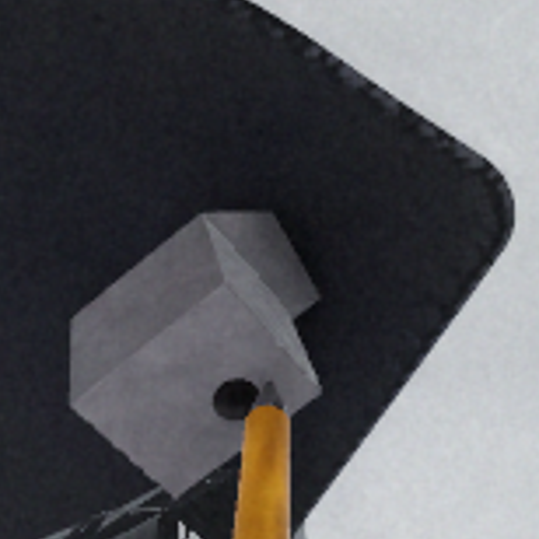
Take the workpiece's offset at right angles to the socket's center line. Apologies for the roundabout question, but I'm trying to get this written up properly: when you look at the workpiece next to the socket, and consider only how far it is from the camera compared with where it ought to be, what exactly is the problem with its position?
It's too close to the camera
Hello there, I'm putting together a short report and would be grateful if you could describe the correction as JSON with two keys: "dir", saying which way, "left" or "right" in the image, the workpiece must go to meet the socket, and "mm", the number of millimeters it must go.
{"dir": "left", "mm": 8.6}
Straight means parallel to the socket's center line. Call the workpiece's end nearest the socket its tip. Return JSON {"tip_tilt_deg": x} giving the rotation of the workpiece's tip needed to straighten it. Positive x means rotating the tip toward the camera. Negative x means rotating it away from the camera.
{"tip_tilt_deg": 4.9}
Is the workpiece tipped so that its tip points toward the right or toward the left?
Its tip points toward the right.
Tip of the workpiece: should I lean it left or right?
Left.
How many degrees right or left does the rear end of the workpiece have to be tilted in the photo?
10.3° right.
